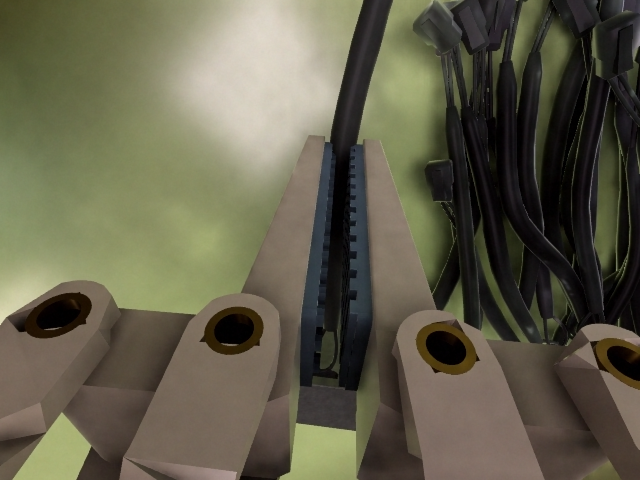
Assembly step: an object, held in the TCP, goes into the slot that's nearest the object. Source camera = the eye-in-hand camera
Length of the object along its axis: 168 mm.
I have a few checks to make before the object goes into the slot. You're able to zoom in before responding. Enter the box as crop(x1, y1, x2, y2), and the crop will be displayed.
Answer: crop(250, 270, 370, 390)
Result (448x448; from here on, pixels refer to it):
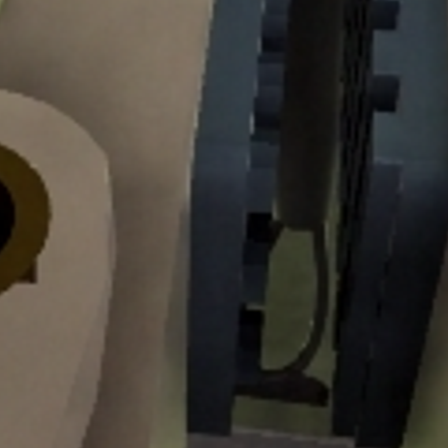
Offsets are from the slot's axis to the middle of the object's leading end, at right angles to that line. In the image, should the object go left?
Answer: No
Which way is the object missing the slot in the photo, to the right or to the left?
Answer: It's missing it to the left.
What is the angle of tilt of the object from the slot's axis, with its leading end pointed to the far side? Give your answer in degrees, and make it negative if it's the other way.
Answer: 3.2
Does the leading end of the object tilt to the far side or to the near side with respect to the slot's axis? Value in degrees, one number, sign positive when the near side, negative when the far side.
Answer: -3.2
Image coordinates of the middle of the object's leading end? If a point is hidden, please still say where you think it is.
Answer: (266, 380)
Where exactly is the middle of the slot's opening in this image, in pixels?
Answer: (274, 384)
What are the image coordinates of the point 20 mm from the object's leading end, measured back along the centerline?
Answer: (288, 242)
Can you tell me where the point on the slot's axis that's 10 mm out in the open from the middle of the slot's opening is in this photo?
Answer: (286, 314)
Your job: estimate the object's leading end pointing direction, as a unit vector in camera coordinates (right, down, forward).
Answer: [-0.10, 0.84, 0.53]
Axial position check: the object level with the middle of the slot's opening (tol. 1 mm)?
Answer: Yes
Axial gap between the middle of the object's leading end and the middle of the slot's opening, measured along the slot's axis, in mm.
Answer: 0.5 mm
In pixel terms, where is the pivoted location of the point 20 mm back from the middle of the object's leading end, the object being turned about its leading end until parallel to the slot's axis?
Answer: (291, 233)
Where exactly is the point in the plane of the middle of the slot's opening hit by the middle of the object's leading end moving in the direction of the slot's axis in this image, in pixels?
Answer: (266, 383)
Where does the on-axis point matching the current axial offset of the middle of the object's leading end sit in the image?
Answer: (274, 381)
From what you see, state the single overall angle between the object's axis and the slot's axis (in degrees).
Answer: 3.2
